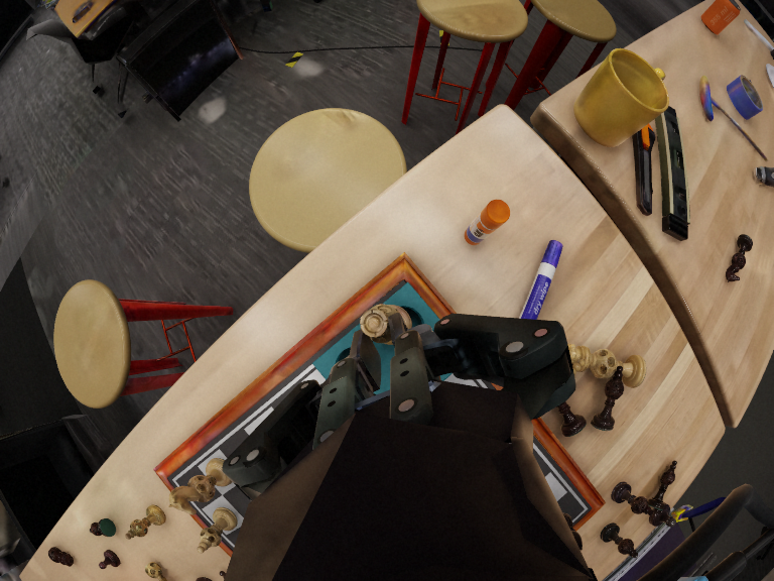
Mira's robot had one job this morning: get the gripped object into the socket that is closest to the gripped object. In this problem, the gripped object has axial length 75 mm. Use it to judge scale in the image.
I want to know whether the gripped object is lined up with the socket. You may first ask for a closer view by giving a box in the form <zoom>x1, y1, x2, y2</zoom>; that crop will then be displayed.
<zoom>340, 270, 460, 390</zoom>
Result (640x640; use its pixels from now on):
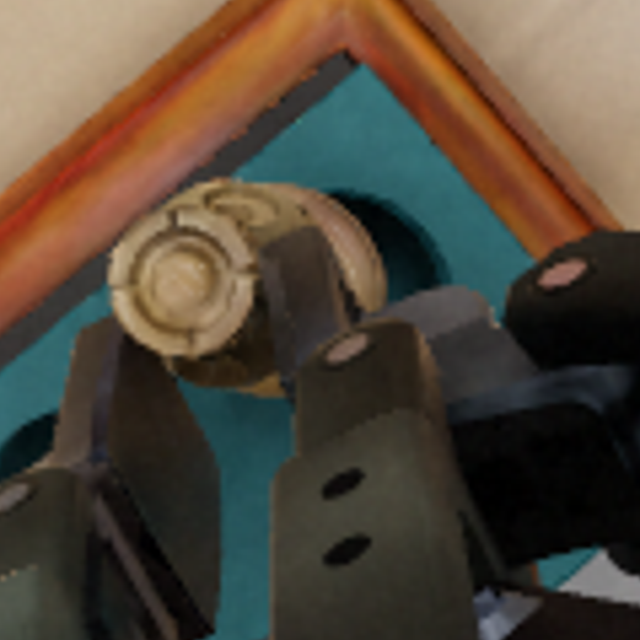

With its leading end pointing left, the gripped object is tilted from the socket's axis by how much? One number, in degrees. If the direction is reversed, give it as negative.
-9

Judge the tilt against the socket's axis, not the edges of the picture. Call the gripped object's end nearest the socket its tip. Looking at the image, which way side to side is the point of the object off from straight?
Right

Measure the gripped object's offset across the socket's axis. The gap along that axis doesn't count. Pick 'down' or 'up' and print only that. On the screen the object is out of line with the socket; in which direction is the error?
up

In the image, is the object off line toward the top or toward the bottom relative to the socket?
Toward the top

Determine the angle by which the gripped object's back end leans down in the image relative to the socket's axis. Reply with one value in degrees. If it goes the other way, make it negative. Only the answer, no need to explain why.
-2

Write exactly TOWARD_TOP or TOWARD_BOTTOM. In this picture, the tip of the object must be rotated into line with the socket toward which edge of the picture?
TOWARD_TOP

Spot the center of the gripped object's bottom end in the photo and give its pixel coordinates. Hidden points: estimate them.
(280, 290)

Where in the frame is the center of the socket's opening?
(342, 301)

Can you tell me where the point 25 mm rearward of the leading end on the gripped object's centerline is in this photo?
(253, 285)

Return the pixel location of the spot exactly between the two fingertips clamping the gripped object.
(237, 361)

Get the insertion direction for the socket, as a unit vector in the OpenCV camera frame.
[0.00, 0.09, 1.00]

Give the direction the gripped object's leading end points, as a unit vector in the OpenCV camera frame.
[0.15, 0.12, 0.98]

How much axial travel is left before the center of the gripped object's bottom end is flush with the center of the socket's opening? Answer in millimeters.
Hard to tell when looking along the axis: probably 0 to 16 mm. A look from the side would help.

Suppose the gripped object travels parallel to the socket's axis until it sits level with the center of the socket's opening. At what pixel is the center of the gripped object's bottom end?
(279, 289)

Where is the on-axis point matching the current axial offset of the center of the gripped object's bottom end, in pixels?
(345, 302)
